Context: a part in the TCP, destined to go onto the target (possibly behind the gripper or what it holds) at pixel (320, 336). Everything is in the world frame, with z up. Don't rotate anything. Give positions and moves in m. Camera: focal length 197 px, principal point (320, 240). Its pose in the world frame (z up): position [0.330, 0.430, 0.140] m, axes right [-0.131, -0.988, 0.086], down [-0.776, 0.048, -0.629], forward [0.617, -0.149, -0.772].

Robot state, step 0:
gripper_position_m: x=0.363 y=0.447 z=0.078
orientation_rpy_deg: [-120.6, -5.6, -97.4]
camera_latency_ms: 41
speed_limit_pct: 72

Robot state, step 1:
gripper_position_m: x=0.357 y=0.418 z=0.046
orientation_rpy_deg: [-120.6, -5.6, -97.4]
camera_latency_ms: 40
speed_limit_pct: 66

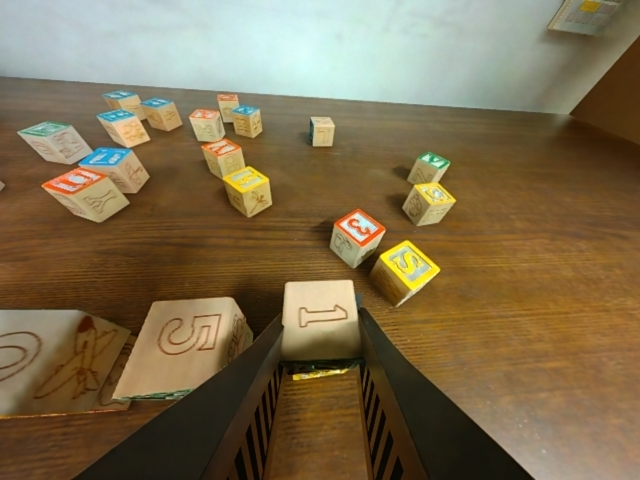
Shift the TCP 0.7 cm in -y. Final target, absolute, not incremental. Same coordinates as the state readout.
x=0.357 y=0.411 z=0.046
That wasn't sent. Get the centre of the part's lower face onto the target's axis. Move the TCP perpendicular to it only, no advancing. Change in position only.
x=0.000 y=0.000 z=0.000
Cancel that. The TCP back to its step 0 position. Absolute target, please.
x=0.363 y=0.447 z=0.078
